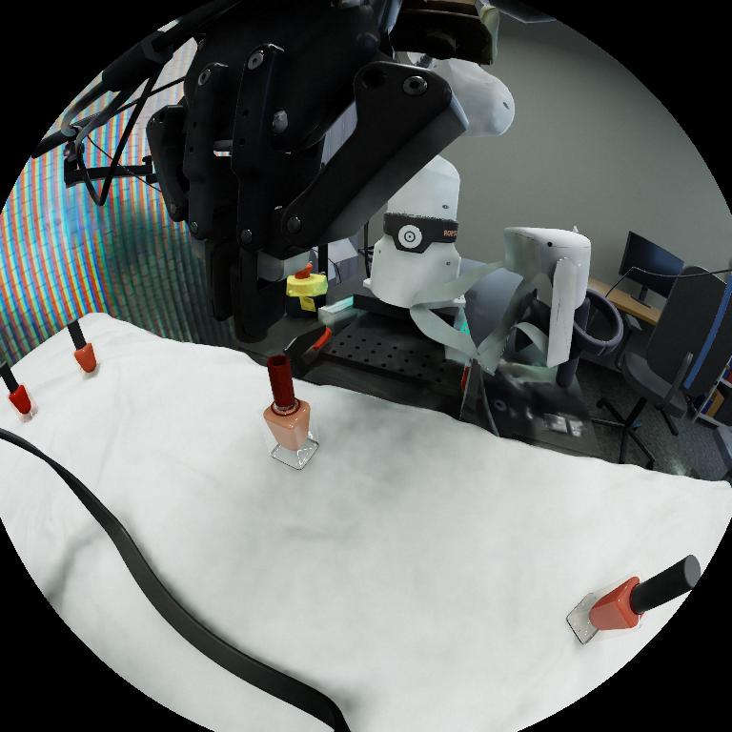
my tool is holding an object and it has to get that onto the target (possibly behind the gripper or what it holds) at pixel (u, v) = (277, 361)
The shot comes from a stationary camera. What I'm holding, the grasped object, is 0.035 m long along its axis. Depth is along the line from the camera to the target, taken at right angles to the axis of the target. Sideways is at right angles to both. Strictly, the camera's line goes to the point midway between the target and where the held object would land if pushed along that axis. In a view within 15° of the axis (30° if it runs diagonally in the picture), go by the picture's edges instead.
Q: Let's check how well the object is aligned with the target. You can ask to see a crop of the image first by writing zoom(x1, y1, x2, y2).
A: zoom(190, 280, 310, 400)
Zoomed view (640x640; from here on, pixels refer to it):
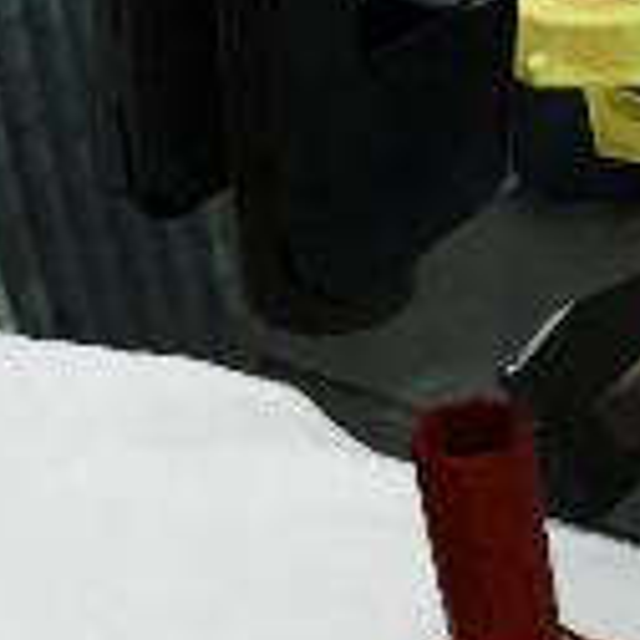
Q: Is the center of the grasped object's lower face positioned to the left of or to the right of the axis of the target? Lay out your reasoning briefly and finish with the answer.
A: Bottom at (331, 280), target at (470, 431)
Gap along the axis ≈ 19.4 mm
Pushed straight on, it lands at (364, 455)
Its miss has a component of 107.9 px left
Scale that way ≈ 9.95 px/mm
Offset = 107.9 / 9.95 = 10.8 mm
=> Left
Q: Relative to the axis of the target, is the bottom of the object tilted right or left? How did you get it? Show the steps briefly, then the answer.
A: Bottom at (331, 280)
10 mm back along its center line: (325, 188)
If it were straight, that would be at (314, 180)
The difference has a component of 10.7 px right
At about 11.16 px/mm, that's 10.7 / 11.16 = 1.0 mm
Its tail end leans asin(1.0 / 10) = 6° that way, so its bottom points left
=> Left
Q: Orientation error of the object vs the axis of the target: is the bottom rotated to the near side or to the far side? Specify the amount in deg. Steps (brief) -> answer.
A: If it were straight, the object would be seen about 64° from end-on
It's seen about 54° from end-on
Its tail end leans 64 - 54 = 10° to the near side, so its bottom points to the far side
=> 10° to the far side
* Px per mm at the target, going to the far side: 5.5
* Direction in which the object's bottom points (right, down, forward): [-0.20, 0.72, 0.66]
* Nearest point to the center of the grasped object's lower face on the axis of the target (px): (445, 257)
